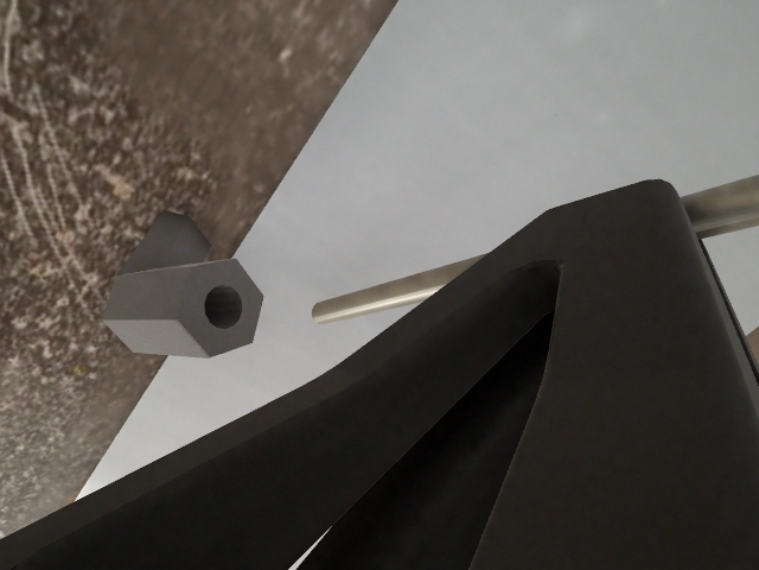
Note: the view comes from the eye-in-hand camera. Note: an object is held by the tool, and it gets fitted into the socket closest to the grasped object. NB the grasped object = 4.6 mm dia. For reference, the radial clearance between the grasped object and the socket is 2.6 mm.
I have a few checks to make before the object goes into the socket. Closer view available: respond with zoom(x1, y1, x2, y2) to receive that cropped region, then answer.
zoom(180, 150, 510, 480)
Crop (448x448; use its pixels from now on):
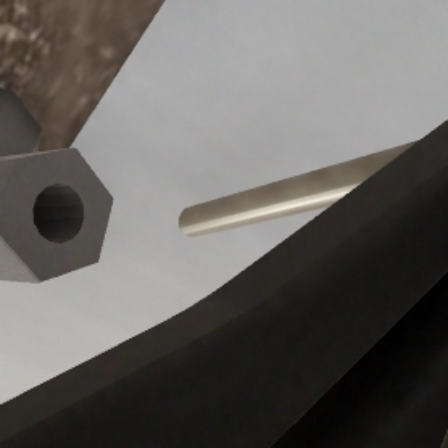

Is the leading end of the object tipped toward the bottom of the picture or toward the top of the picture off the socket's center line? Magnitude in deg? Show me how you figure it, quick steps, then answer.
Leading end at [188, 223]
30 mm back along its center line: [333, 185]
If it were straight, that would be at [366, 221]
The difference has a component of 35.7 px toward the top of the picture
At about 8.64 px/mm, that's 35.7 / 8.64 = 4.1 mm
Its back end leans asin(4.1 / 30) = 8° that way, so its leading end points toward the bottom of the picture
Answer: 8° down

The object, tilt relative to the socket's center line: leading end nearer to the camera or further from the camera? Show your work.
If it were straight, the object would be seen about 44° from end-on
It's seen about 34° from end-on
Its back end leans 44 - 34 = 10° nearer to the camera, so its leading end points further from the camera
Answer: further

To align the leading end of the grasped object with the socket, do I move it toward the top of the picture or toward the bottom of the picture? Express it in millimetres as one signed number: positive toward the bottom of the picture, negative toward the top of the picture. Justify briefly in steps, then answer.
Leading end at [188, 223], socket at [59, 213]
Gap along the axis ≈ 26.6 mm
Pushed straight in, it lands at [78, 224]
Its miss has a component of 11.4 px toward the bottom of the picture
Scale that way ≈ 6.0 px/mm
Offset = 11.4 / 6.0 = 1.9 mm
Answer: -1.9

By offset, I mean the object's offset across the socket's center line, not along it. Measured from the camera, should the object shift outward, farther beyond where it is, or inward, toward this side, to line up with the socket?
Inward

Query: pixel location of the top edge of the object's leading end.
[187, 207]

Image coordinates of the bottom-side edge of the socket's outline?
[59, 243]

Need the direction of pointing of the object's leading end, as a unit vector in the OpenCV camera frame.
[-0.64, 0.18, 0.75]
